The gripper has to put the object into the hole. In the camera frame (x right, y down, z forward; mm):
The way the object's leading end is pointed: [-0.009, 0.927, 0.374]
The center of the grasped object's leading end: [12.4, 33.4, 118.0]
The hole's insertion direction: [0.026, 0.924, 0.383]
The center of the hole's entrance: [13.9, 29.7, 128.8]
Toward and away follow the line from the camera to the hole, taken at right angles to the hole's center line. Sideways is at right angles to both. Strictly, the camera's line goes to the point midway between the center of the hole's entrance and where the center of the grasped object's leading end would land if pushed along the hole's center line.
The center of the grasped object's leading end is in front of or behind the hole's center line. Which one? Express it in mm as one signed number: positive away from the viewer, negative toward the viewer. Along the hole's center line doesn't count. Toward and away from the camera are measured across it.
-11.5
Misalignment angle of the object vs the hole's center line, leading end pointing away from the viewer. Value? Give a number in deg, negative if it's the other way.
-1
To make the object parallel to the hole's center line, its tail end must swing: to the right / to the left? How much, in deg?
Left, 2 degrees
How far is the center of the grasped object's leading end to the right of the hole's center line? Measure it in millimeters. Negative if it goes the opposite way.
-0.2
